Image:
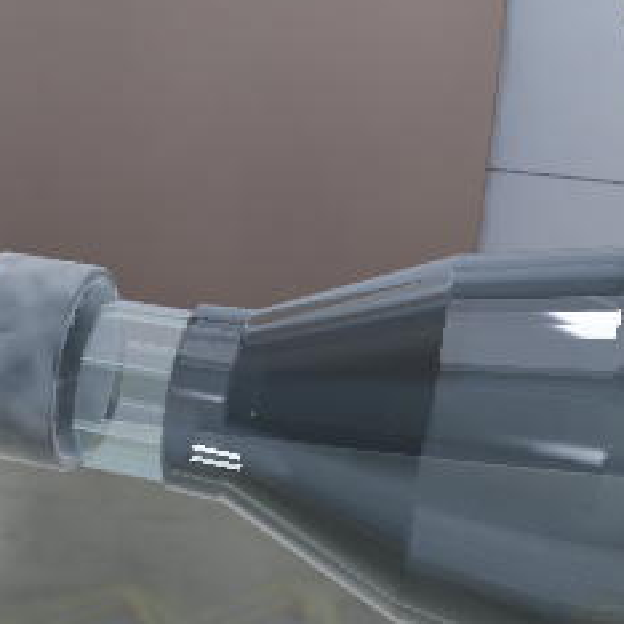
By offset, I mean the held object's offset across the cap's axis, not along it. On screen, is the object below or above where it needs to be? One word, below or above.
below

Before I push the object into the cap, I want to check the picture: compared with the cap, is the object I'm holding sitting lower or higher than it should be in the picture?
lower

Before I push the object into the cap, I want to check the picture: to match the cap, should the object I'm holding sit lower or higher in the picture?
higher
